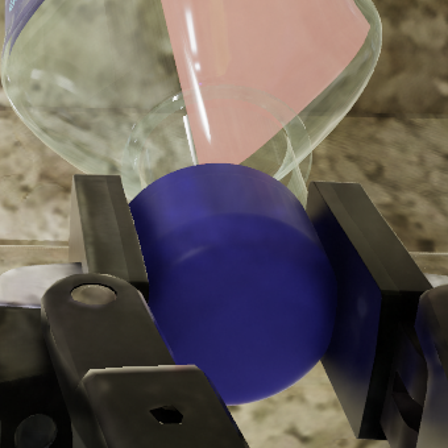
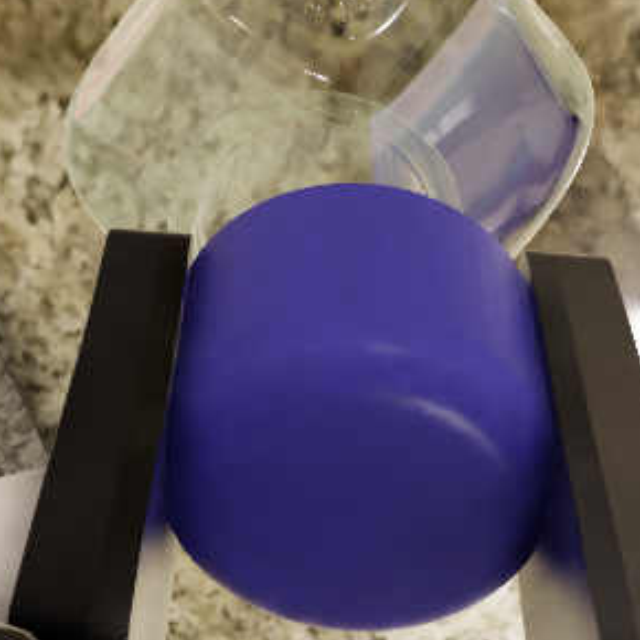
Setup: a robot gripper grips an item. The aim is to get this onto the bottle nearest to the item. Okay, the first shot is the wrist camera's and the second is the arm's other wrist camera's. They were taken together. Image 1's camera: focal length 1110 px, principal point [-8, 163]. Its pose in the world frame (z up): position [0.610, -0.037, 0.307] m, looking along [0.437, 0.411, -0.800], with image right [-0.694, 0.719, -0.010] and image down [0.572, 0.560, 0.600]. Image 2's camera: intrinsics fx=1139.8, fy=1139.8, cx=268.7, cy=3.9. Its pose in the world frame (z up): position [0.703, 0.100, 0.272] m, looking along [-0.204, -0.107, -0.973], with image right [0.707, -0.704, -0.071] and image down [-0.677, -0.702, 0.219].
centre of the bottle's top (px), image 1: [229, 220]
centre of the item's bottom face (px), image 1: [210, 255]
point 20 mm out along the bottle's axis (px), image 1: [252, 310]
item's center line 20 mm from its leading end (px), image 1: [233, 327]
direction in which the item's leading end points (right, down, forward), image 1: [0.02, -0.41, 0.91]
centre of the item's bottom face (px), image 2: [353, 328]
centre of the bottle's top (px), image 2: [310, 295]
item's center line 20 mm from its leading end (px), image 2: [354, 516]
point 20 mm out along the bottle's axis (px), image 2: [301, 415]
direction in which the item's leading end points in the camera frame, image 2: [0.06, -0.42, 0.90]
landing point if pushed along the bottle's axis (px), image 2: [353, 290]
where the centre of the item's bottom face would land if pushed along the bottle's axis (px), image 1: [203, 224]

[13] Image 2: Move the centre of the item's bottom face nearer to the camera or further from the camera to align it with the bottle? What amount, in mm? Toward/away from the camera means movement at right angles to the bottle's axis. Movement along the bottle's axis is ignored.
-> further, 0.7 mm

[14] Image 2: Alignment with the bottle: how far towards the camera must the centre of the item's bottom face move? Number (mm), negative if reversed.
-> -0.7

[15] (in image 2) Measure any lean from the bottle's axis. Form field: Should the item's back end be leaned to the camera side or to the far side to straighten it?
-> The back end should be leaned 12° to the camera side.
